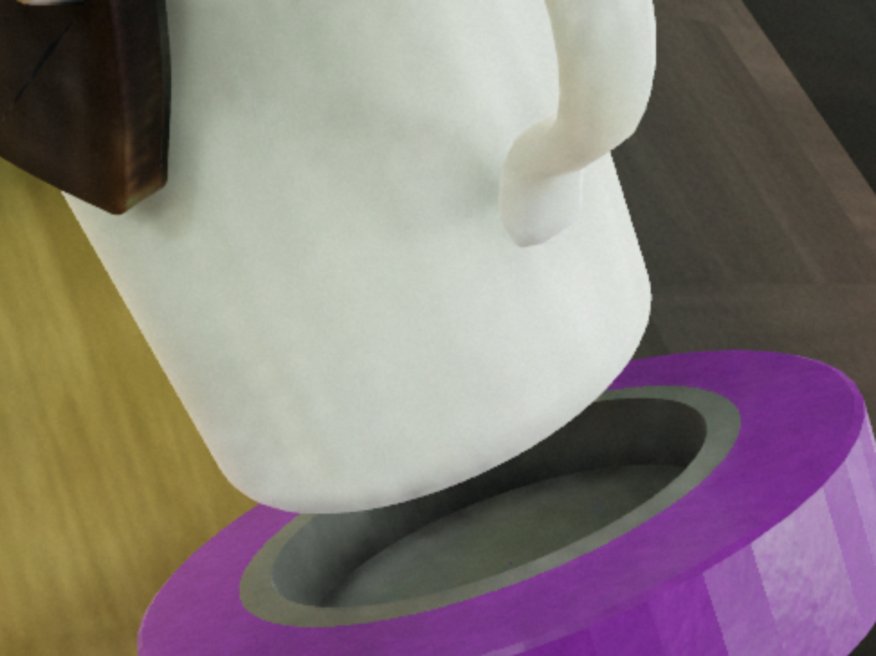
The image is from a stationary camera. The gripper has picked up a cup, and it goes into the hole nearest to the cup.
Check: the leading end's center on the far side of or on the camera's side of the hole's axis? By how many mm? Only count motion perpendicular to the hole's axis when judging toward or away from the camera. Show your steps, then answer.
Leading end at [444, 395], hole at [484, 491]
Gap along the axis ≈ 16.0 mm
Pushed straight in, it lands at [479, 492]
Its miss has a component of 1.2 px away from the camera
Scale that way ≈ 2.06 px/mm
Offset = 1.2 / 2.06 = 0.6 mm
Answer: 0.6 mm to the far side

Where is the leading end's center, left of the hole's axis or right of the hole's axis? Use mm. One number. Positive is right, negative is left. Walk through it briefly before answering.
Leading end at [444, 395], hole at [484, 491]
Gap along the axis ≈ 16.0 mm
Pushed straight in, it lands at [479, 492]
Its miss has a component of 4.7 px left
Scale that way ≈ 6.66 px/mm
Offset = 4.7 / 6.66 = 0.7 mm
Answer: -0.7

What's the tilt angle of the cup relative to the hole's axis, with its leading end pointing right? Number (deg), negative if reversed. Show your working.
Leading end at [444, 395]
50 mm back along its center line: [304, 75]
If it were straight, that would be at [322, 62]
The difference has a component of 20.6 px left
At about 7.46 px/mm, that's 20.6 / 7.46 = 2.8 mm
Its tail end leans asin(2.8 / 50) = 3° that way, so its leading end points right
Answer: 3

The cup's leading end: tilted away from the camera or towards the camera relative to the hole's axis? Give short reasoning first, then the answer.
If it were straight, the cup would be seen about 77° from end-on
It's seen about 66° from end-on
Its tail end leans 77 - 66 = 11° towards the camera, so its leading end points away from the camera
Answer: Away
